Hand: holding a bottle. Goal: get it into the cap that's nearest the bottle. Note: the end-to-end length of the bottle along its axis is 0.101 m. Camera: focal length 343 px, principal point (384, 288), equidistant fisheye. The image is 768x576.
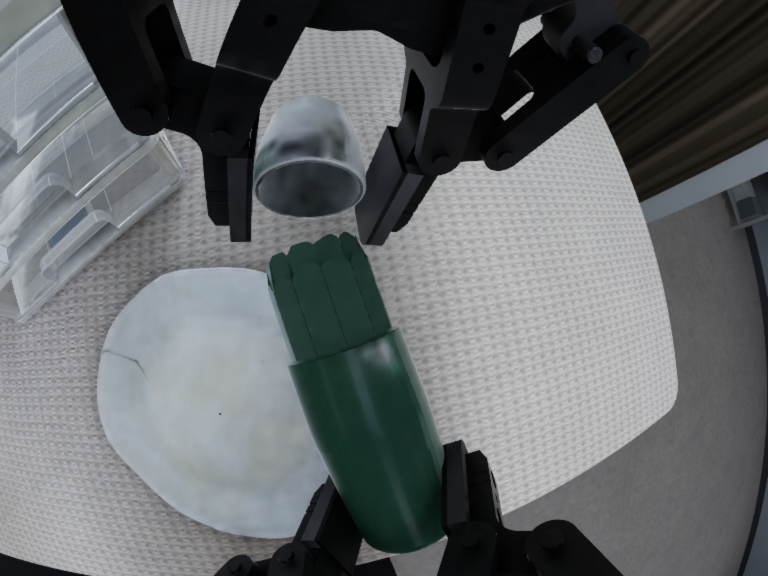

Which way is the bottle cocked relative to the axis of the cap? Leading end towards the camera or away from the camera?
towards
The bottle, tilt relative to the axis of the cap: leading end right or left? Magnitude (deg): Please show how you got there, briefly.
Leading end at (310, 249)
50 mm back along its center line: (363, 400)
If it were straight, that would be at (320, 414)
The difference has a component of 46.2 px right
At about 3.33 px/mm, that's 46.2 / 3.33 = 13.9 mm
Its back end leans asin(13.9 / 50) = 16° that way, so its leading end points left
Answer: left, 16°
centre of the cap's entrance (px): (309, 192)
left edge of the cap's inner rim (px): (258, 194)
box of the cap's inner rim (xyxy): [258, 162, 359, 216]
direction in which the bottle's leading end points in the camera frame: [-0.33, -0.94, 0.04]
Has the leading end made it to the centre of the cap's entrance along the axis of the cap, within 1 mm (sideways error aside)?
no
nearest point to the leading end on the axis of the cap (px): (309, 249)
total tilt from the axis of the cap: 19°
